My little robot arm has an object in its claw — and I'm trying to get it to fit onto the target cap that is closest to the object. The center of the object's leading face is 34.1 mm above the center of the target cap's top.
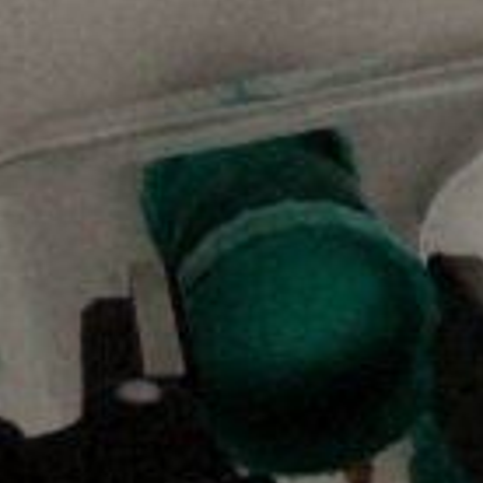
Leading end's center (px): (292, 321)
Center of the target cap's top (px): (278, 269)
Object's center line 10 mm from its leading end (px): (304, 352)
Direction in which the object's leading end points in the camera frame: [0.00, -0.45, 0.89]
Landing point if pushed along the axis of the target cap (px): (276, 231)

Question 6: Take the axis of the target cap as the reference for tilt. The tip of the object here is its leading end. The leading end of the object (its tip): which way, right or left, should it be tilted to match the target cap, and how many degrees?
Right, 5°

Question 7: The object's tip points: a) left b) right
a

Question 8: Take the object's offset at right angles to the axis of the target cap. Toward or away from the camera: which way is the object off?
Toward the camera
